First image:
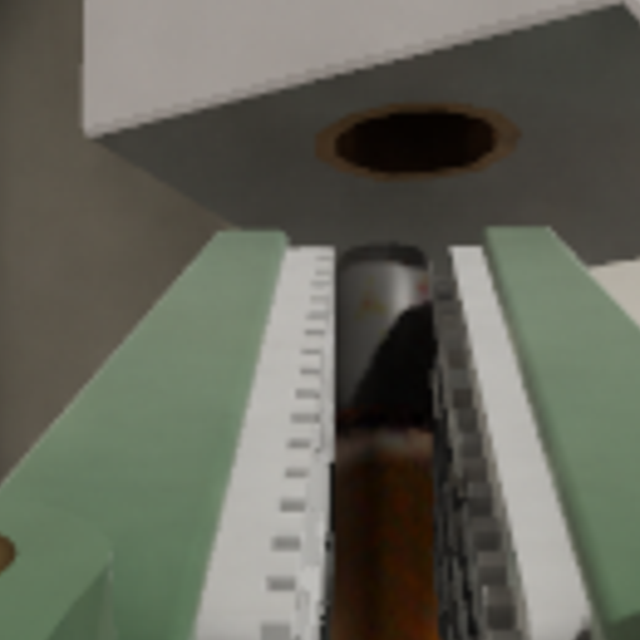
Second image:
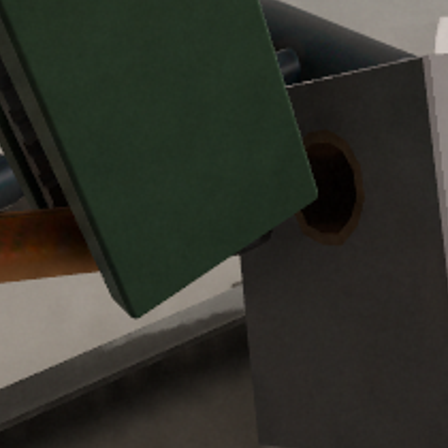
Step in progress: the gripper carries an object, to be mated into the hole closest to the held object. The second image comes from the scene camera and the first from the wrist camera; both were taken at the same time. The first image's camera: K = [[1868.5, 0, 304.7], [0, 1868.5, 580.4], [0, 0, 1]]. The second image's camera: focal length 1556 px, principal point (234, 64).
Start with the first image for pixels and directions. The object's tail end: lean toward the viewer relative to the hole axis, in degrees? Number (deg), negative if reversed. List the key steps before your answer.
If it were straight, the object would be seen about 70° from end-on
It's seen about 70° from end-on
Its tail end leans 70 - 70 = 0°
Answer: 0
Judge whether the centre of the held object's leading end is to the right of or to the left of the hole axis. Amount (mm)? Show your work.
Leading end at (382, 258), hole at (416, 143)
Gap along the axis ≈ 6.5 mm
Pushed straight in, it lands at (381, 170)
Its miss has a component of 35.9 px to the left
Scale that way ≈ 14.47 px/mm
Offset = 35.9 / 14.47 = 2.5 mm
Answer: left, 2.5 mm
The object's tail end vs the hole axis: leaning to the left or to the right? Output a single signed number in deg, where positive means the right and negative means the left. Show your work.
Leading end at (382, 258)
20 mm back along its center line: (382, 538)
If it were straight, that would be at (385, 539)
The difference has a component of 2.8 px to the left
At about 14.75 px/mm, that's 2.8 / 14.75 = 0.2 mm
Its tail end leans asin(0.2 / 20) = 1° that way, so its leading end points to the right
Answer: -1
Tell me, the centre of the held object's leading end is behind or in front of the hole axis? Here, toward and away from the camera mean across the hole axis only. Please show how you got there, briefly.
The first image: leading end at (382, 258), hole at (416, 143)
The second image: leading end at (258, 221), hole at (324, 188)
Let g be the gap along the axis, d the offset away from the first image's camera, and s the offset to the right in the first image
s ≈ -2.5 mm
In the first image it looks 7.7 mm out along the axis: 0.92 g + 0.4 d = 7.7
In the second image it looks 2.9 mm across the axis (down is positive): 0.9 d + 0.43 s = 2.9
Solving: g = 6.4 mm, d = 4.4 mm
Answer: behind
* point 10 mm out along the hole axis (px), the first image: (418, 284)
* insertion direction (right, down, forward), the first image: [0.00, -0.98, 0.18]
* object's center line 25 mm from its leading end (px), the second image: (54, 240)
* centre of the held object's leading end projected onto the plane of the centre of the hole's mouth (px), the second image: (305, 216)
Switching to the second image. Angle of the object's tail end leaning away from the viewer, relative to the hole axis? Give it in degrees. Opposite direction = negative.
0
